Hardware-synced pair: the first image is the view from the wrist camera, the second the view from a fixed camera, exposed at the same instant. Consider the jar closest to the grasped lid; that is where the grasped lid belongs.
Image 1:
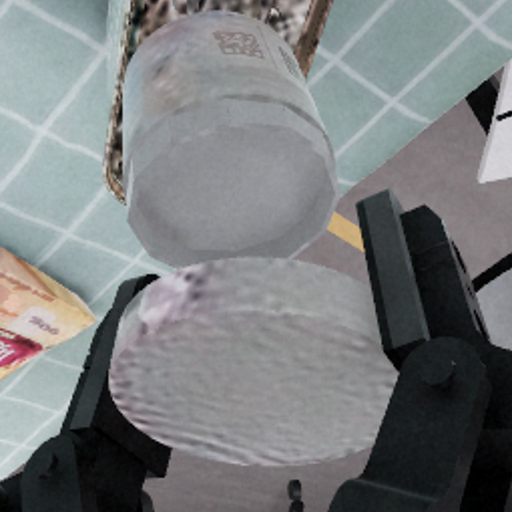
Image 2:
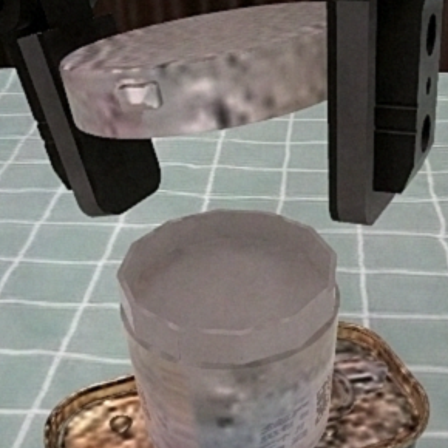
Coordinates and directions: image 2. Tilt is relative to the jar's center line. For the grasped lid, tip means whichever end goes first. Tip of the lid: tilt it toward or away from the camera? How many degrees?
Away, 9°
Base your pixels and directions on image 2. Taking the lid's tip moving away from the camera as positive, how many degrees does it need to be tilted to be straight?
9°
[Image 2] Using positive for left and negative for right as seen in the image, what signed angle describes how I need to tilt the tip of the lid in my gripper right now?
7°
